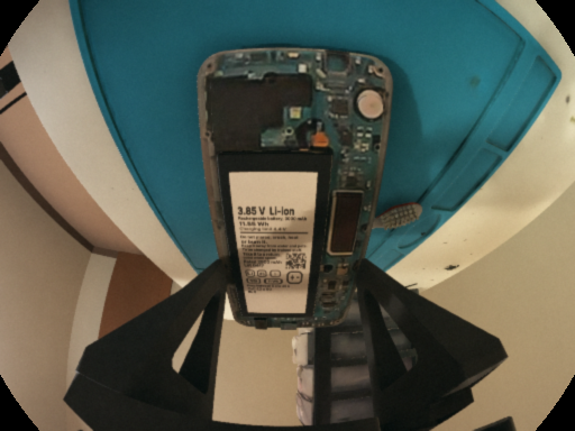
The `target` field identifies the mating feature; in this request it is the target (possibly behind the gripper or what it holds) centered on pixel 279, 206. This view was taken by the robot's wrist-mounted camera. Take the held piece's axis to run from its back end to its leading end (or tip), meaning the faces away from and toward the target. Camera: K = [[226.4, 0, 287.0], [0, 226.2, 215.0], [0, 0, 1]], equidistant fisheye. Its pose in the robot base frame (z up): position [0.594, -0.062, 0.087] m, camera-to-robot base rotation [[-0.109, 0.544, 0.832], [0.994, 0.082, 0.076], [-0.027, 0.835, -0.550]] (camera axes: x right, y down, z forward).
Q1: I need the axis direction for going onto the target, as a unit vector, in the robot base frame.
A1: [0.00, 0.00, -1.00]

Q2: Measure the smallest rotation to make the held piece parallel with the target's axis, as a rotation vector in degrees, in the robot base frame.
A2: [-1, 28, 0]

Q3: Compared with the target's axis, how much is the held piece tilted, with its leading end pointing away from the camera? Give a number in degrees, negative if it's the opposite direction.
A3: 28

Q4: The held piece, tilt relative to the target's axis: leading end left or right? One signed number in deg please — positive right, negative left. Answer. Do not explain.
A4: -1

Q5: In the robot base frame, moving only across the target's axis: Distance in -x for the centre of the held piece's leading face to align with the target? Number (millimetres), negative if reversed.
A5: -35.0

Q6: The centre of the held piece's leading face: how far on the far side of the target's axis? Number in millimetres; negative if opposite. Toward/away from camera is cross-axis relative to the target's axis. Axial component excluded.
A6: -34.6

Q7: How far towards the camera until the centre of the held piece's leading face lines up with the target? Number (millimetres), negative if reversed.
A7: -34.6

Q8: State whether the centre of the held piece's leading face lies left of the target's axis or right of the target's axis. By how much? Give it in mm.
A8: right, 7.5 mm

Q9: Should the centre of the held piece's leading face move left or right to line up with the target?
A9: left

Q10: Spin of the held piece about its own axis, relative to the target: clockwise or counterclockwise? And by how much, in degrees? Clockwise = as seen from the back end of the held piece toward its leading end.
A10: counterclockwise, 6°

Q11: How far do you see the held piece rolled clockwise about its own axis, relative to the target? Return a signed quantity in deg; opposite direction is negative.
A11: -6
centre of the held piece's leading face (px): (293,231)
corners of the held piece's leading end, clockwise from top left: (198,55), (392,60), (343,323), (235,323)
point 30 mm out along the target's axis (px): (277,249)
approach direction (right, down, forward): [0.03, -0.83, 0.55]
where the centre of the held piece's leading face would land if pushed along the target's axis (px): (294,169)
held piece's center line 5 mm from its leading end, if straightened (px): (293,241)
